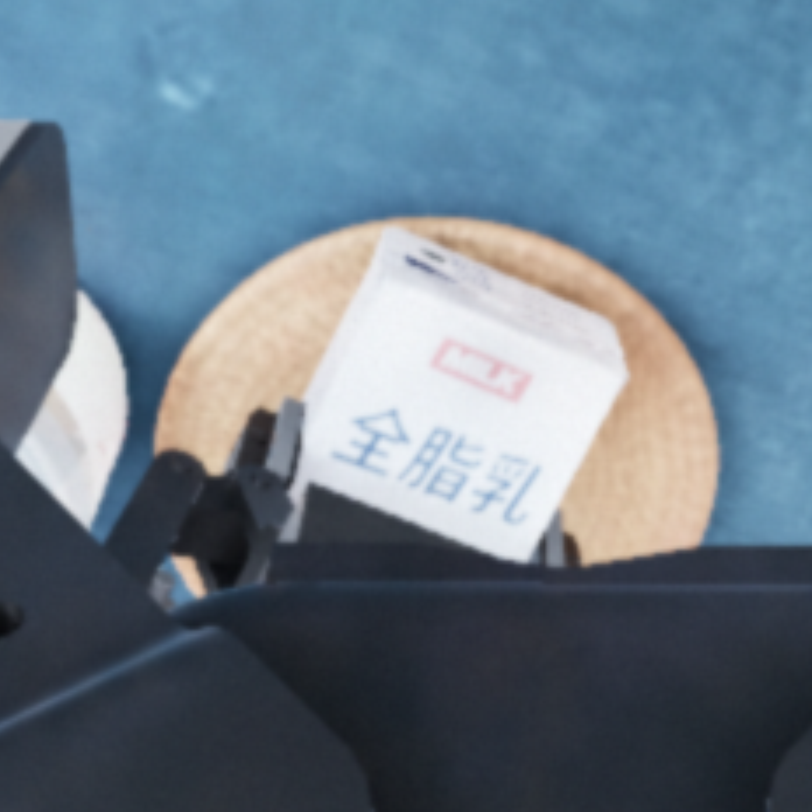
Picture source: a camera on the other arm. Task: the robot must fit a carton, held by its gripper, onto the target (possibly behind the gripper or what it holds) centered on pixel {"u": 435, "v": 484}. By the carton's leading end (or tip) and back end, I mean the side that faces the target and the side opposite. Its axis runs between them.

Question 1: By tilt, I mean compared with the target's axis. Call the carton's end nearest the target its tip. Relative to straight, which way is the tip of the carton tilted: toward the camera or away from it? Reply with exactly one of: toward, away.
away
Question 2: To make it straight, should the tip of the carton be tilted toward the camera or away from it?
The tip should be tilted 7.8° toward the camera.
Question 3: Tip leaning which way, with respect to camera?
Away from the camera.
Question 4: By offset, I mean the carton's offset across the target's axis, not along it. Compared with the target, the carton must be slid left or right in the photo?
Right
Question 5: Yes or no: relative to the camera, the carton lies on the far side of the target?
No
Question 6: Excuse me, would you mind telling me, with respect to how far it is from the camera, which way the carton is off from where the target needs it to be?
Too near the camera
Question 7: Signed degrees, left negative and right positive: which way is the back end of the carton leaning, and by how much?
+2.7°
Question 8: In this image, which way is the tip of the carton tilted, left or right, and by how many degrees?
Left, 2.7 degrees
